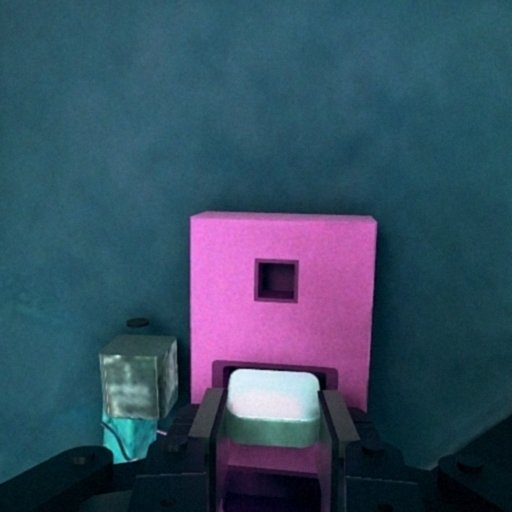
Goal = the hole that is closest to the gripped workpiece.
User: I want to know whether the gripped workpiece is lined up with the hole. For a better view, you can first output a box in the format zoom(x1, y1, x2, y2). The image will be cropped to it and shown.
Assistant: zoom(190, 300, 370, 480)
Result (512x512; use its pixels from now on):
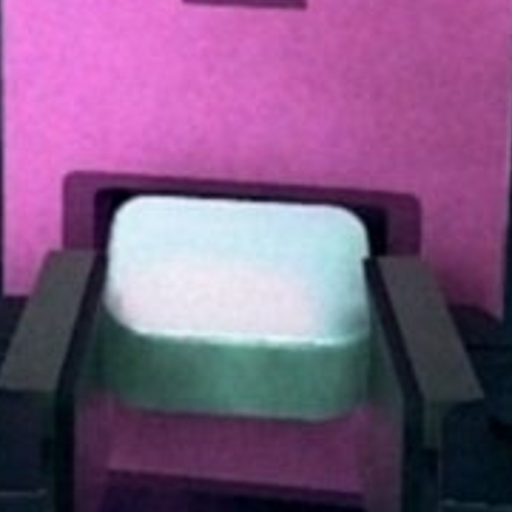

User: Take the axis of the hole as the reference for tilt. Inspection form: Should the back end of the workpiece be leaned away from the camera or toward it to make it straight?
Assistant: The back end should be leaned 11.0° toward the camera.

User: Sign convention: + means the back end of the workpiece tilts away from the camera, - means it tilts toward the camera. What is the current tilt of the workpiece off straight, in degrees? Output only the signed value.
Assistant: +11.0

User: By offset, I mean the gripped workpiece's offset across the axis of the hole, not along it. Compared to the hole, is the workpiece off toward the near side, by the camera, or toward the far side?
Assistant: Toward the near side, 4.4 mm.

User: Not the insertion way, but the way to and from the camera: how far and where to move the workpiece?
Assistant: 4.4 mm farther from the camera

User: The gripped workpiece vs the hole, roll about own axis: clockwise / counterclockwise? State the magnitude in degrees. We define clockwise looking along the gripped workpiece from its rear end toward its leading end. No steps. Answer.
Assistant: clockwise, 2.2°

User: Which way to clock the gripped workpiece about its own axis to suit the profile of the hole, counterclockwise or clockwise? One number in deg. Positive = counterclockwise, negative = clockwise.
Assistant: 2.2

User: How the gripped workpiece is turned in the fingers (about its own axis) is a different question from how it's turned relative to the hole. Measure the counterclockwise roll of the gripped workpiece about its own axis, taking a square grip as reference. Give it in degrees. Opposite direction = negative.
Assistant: -1.8

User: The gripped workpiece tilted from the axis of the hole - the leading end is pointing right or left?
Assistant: left

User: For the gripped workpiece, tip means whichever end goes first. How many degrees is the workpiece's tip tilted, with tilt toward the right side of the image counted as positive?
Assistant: -8.0°

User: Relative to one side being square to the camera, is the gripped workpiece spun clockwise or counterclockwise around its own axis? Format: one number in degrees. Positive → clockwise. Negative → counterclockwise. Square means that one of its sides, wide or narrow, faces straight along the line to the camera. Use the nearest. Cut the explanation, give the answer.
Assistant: 1.5
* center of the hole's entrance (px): (237, 262)
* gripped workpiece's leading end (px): (238, 238)
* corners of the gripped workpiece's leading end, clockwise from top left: (120, 194), (360, 207), (353, 281), (118, 268)
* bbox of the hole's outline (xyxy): [93, 185, 388, 339]
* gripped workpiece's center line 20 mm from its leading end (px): (235, 363)
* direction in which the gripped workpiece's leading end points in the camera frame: [0.05, -0.38, 0.93]
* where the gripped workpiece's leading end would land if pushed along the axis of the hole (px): (241, 225)
